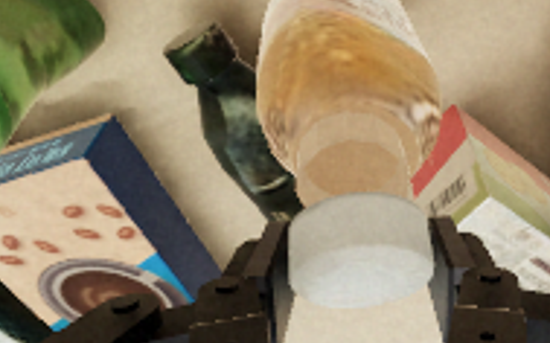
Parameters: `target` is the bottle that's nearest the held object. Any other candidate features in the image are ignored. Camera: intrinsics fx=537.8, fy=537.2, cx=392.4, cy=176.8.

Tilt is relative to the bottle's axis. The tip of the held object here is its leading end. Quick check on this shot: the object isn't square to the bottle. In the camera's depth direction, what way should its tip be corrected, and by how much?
Away from the camera, 21°
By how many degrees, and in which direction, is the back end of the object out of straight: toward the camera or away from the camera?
21°, away from the camera
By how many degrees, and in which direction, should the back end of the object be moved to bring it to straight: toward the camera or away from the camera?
21°, toward the camera
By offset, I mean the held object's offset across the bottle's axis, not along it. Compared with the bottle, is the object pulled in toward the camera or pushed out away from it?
Pushed out
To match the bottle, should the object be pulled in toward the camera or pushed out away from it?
Pulled in
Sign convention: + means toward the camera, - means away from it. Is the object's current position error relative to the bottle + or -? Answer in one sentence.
The error is -.
